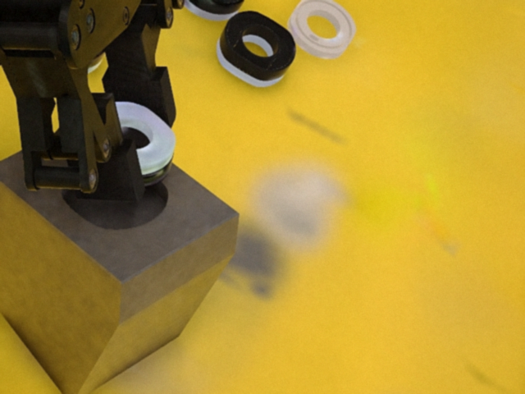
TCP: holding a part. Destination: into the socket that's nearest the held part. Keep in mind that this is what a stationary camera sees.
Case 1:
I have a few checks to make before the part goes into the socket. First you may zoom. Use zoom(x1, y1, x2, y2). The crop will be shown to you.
zoom(10, 60, 230, 280)
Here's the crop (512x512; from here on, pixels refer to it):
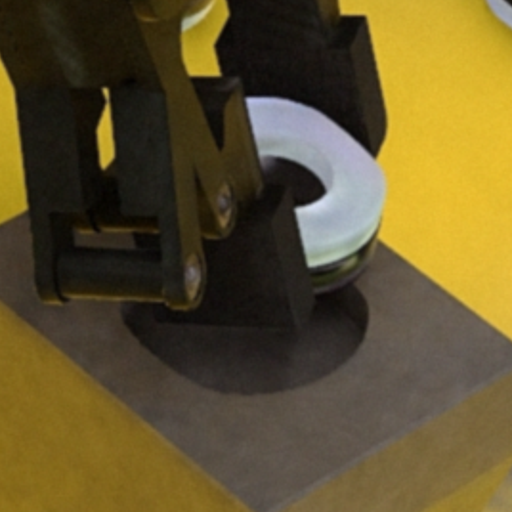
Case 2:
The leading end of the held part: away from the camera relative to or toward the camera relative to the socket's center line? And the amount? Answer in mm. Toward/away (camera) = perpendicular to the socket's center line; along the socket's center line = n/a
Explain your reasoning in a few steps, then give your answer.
Leading end at (266, 228), socket at (244, 309)
Gap along the axis ≈ 3.5 mm
Pushed straight in, it lands at (265, 249)
Its miss has a component of 60.8 px away from the camera
Scale that way ≈ 5.35 px/mm
Offset = 60.8 / 5.35 = 11.4 mm
So: Away, 11.4 mm
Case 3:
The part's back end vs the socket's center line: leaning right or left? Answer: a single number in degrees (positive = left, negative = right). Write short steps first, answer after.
Leading end at (266, 228)
10 mm back along its center line: (278, 169)
If it were straight, that would be at (269, 166)
The difference has a component of 9.3 px right
At about 8.16 px/mm, that's 9.3 / 8.16 = 1.1 mm
Its back end leans asin(1.1 / 10) = 6° that way, so its leading end points left
So: -6
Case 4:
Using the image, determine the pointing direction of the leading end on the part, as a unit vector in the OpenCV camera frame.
[-0.21, 0.71, 0.68]
